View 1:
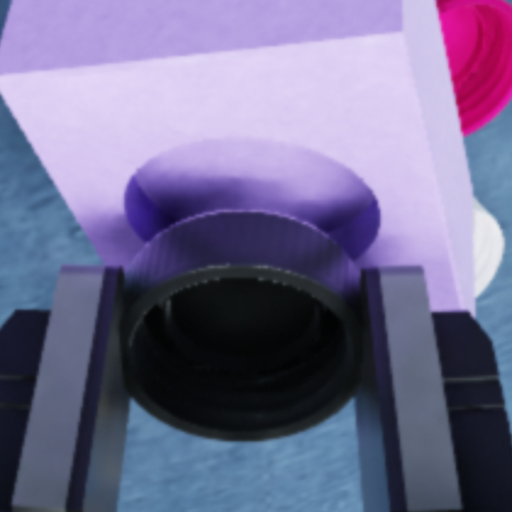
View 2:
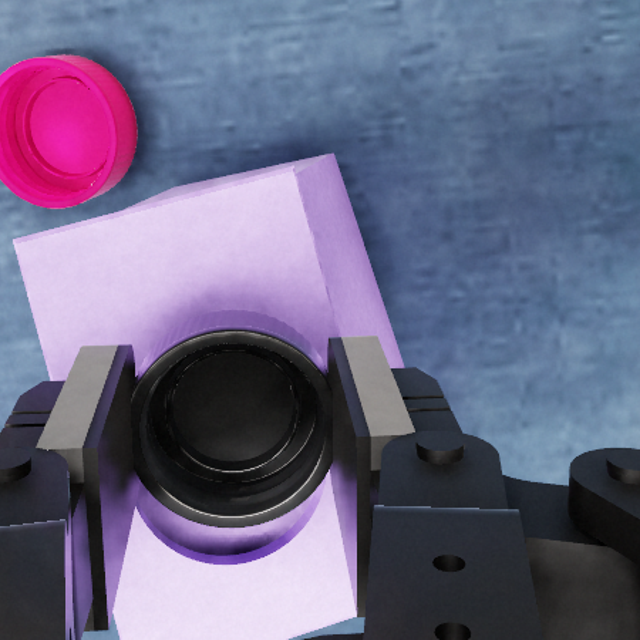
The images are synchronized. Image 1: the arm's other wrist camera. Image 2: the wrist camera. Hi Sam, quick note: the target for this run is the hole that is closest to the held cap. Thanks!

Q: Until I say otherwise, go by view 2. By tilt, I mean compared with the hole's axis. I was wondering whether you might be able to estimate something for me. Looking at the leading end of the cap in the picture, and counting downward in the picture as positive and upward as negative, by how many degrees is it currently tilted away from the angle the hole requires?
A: -17°

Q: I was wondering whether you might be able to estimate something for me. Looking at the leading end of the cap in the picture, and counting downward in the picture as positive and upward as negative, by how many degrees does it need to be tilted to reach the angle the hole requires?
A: +17°

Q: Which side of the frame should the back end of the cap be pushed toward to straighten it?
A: Right

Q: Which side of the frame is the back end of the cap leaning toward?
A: Left

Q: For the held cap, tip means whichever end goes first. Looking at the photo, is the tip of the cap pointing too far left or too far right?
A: It's pointing too far right.

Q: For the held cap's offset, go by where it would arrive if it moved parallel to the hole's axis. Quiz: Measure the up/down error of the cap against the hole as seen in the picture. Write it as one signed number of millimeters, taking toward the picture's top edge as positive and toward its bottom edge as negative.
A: +9.6 mm

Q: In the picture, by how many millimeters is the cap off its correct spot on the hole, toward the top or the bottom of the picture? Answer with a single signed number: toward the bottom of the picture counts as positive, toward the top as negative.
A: -9.6 mm
